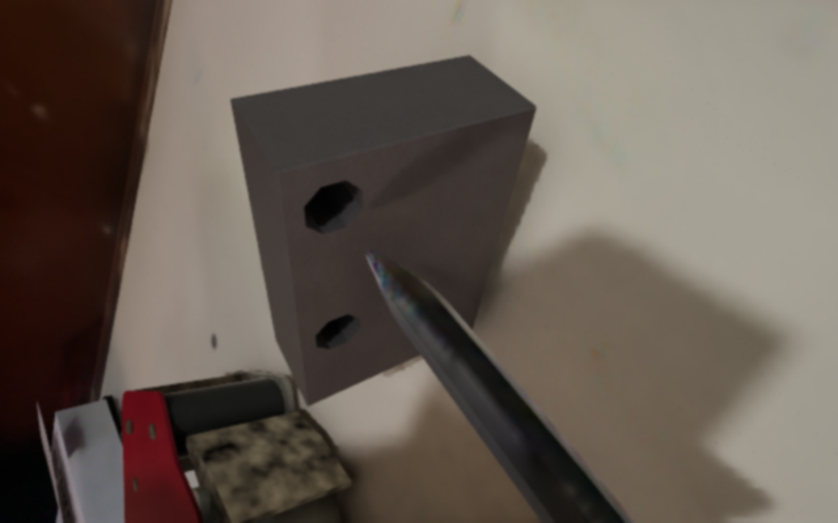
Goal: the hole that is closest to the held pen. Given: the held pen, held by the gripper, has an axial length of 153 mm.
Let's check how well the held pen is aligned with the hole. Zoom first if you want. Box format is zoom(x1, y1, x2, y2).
zoom(200, 110, 480, 390)
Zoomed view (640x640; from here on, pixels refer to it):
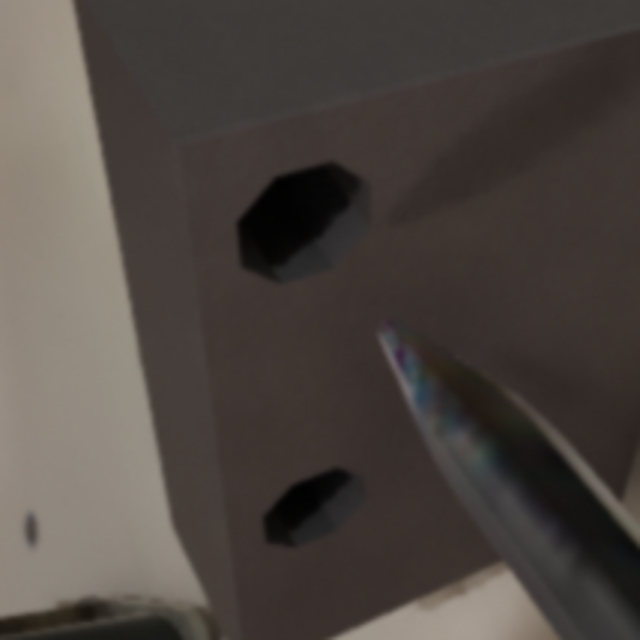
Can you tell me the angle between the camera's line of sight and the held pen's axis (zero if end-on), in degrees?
44.8
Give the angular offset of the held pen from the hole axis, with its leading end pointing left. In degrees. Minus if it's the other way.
4.0
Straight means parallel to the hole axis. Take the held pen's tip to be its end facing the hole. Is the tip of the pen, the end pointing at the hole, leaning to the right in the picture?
No
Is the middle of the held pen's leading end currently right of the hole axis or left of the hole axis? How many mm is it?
0.6 mm right
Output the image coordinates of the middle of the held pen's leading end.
(385, 325)
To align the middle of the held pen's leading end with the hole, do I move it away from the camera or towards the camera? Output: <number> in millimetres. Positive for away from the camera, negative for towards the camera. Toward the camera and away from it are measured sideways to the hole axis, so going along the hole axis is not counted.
-3.6
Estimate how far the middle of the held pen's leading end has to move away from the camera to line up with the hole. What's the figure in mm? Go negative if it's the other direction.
-3.6
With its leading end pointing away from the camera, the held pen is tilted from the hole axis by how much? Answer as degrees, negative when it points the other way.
7.4
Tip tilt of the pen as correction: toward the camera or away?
As correction, the tip should be tilted 7.4° toward the camera.
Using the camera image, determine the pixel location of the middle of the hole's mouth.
(306, 225)
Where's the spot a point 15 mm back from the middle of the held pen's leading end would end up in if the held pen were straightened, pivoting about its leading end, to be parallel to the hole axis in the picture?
(486, 467)
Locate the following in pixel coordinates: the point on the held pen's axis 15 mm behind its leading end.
(489, 445)
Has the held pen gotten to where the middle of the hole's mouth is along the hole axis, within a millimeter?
No
